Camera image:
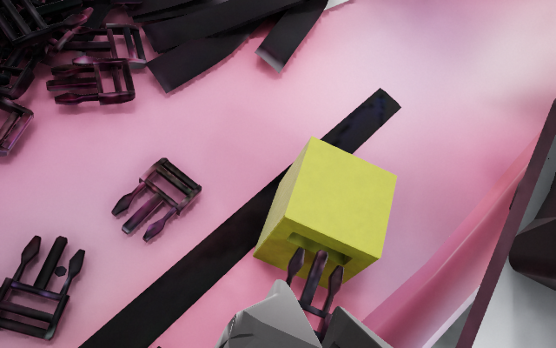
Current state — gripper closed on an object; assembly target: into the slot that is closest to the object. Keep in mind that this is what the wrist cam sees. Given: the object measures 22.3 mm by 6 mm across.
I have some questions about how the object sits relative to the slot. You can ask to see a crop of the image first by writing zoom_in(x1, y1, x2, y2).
zoom_in(240, 200, 370, 330)
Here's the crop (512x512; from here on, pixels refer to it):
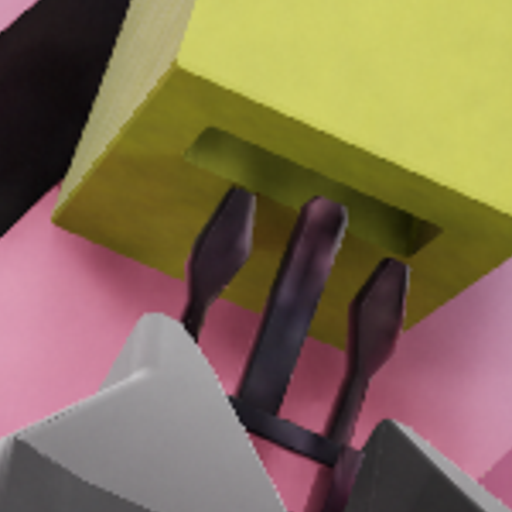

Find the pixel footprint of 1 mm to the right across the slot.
10.4

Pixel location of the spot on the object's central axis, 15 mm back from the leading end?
[273, 352]

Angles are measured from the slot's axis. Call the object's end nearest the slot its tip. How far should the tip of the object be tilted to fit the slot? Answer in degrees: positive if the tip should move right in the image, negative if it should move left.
-4.8°

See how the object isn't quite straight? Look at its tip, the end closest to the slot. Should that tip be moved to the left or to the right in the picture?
Left

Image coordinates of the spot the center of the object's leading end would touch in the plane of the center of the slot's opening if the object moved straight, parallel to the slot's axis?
[331, 191]

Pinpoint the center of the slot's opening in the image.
[311, 193]

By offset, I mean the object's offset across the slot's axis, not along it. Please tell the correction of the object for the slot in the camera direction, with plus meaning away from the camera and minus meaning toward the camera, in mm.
+1.5 mm

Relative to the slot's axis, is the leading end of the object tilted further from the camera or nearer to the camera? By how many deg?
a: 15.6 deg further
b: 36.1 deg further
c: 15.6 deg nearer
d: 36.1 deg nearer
c

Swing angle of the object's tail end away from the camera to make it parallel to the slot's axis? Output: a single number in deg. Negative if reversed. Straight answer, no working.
-15.6

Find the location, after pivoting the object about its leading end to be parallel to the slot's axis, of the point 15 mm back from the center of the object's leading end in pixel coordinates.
[289, 346]

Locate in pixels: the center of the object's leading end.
[328, 202]

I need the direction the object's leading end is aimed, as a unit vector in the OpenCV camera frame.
[0.37, -0.88, 0.30]
